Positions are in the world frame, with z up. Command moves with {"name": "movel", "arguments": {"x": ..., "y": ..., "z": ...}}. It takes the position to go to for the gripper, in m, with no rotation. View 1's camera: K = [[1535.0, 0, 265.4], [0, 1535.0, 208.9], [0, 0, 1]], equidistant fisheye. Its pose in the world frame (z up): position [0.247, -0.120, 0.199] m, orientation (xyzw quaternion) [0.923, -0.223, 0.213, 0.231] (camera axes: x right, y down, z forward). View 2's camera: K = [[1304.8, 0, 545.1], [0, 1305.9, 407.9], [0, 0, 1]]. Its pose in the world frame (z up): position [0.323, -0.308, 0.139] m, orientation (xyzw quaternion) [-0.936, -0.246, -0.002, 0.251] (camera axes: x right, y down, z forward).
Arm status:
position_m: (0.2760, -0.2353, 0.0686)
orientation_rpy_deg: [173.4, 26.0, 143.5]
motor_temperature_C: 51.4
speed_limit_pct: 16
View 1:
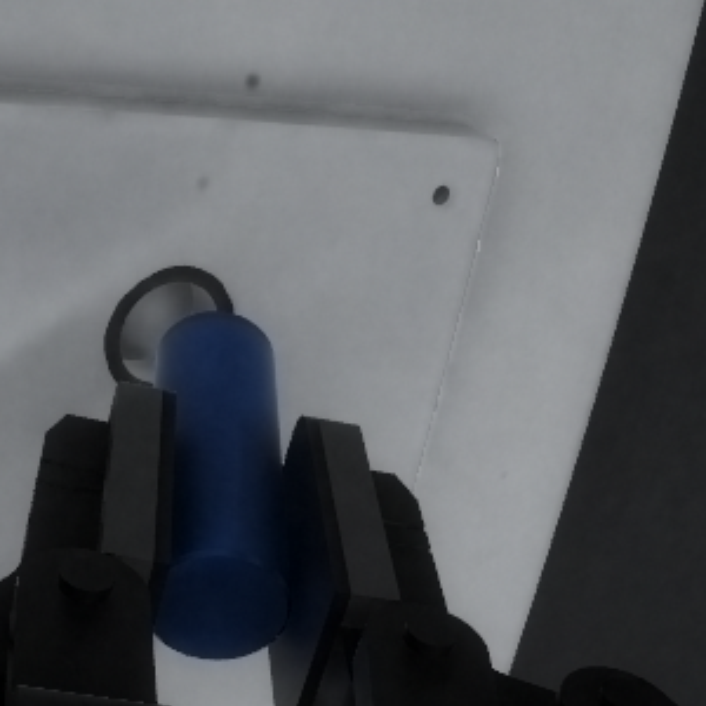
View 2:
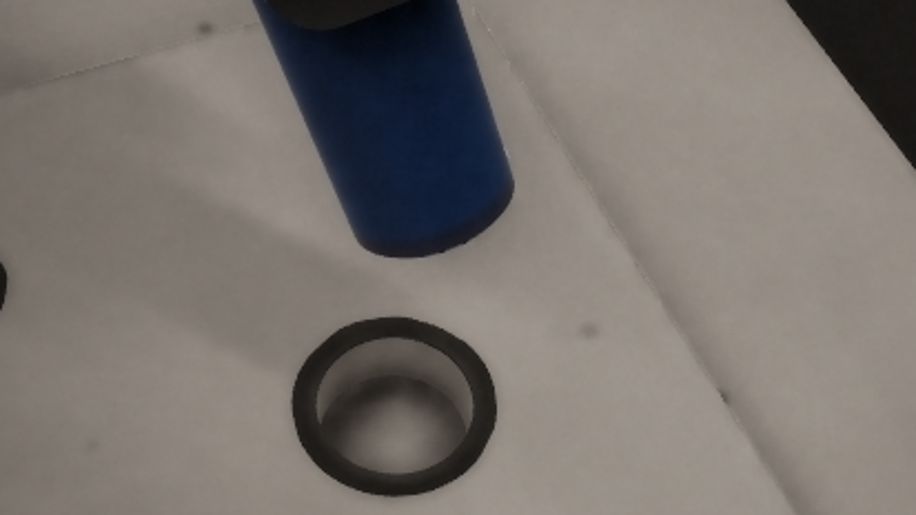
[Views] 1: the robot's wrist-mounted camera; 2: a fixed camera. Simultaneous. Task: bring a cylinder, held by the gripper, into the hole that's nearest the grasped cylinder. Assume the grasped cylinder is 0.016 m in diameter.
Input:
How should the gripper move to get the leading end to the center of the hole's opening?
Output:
{"name": "movel", "arguments": {"x": 0.2777, "y": -0.2441, "z": 0.0453}}

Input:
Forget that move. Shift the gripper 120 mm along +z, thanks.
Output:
{"name": "movel", "arguments": {"x": 0.2760, "y": -0.2353, "z": 0.1886}}
